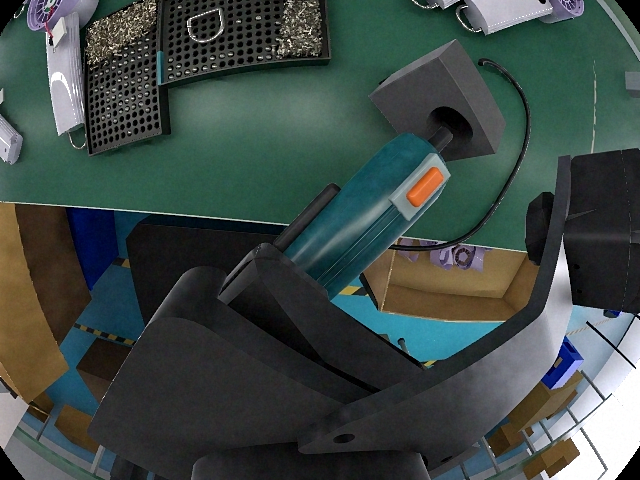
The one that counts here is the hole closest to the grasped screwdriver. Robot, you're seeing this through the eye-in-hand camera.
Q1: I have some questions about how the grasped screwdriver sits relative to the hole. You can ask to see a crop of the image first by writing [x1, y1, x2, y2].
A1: [330, 90, 510, 270]
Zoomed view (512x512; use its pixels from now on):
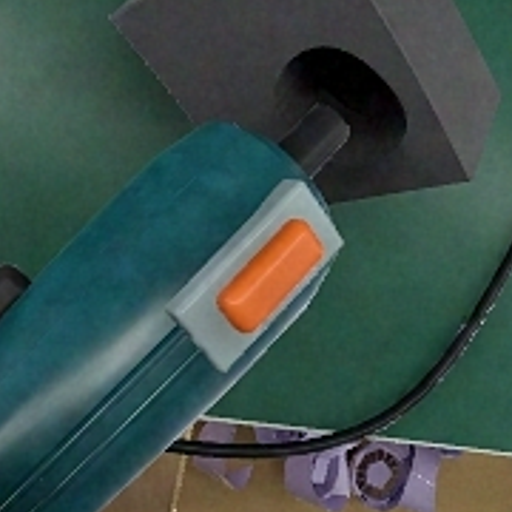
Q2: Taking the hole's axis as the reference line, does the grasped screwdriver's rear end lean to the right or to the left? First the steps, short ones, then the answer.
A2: Leading end at (332, 121)
50 mm back along its center line: (163, 297)
If it were straight, that would be at (221, 297)
The difference has a component of 51.7 px to the left
At about 5.91 px/mm, that's 51.7 / 5.91 = 8.7 mm
Its rear end leans asin(8.7 / 50) = 10° that way, so its leading end points to the right
So: Left
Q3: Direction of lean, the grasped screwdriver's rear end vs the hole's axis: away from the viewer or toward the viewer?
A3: Away
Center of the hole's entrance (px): (338, 109)
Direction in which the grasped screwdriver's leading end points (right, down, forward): [0.70, -0.71, -0.12]
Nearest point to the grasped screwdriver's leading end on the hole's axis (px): (330, 122)
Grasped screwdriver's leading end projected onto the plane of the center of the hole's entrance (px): (339, 108)
